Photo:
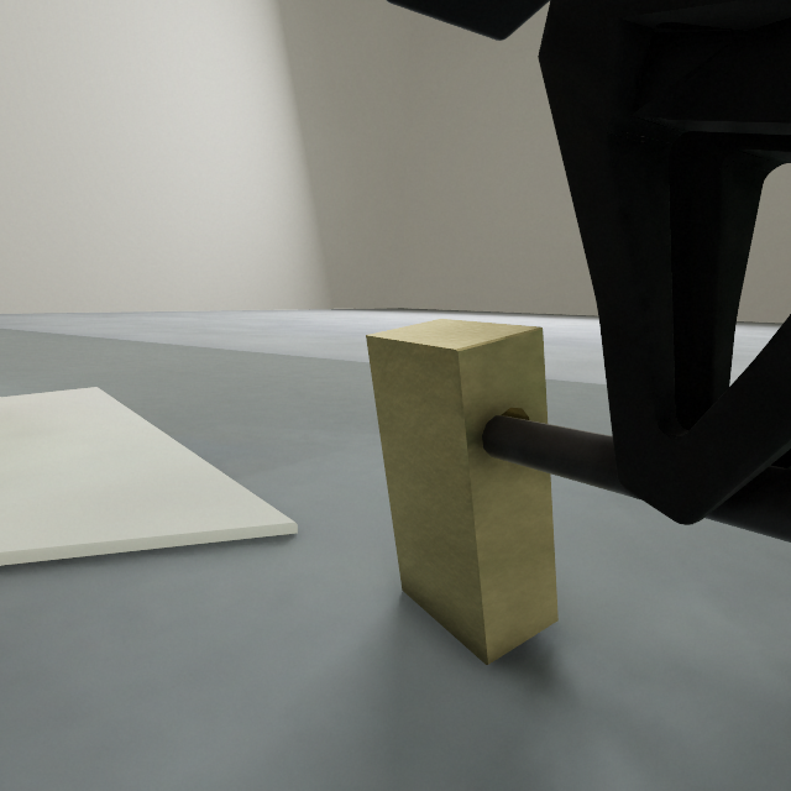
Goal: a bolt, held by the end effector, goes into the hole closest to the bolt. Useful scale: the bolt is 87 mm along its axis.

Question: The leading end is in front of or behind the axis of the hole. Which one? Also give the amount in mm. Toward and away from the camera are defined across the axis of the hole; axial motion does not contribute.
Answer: 5.6 mm in front
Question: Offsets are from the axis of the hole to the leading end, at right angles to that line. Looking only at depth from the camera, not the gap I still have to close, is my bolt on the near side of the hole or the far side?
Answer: It's on the near side.
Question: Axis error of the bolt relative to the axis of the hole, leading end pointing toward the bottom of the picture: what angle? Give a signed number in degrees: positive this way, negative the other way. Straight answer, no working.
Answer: 4
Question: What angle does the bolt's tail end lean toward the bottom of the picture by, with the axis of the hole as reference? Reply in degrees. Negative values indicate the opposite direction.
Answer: -4
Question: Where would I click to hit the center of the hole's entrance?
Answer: (512, 431)
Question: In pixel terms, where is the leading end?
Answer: (498, 436)
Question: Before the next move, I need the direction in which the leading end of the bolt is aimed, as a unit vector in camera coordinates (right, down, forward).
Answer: [-0.53, -0.10, 0.84]
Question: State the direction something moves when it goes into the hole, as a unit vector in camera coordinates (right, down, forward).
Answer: [-0.52, -0.17, 0.84]
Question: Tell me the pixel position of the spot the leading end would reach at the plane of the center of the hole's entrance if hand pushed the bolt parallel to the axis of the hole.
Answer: (494, 435)
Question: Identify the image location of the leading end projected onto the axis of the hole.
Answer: (516, 432)
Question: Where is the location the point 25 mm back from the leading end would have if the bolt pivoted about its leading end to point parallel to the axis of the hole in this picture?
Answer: (576, 463)
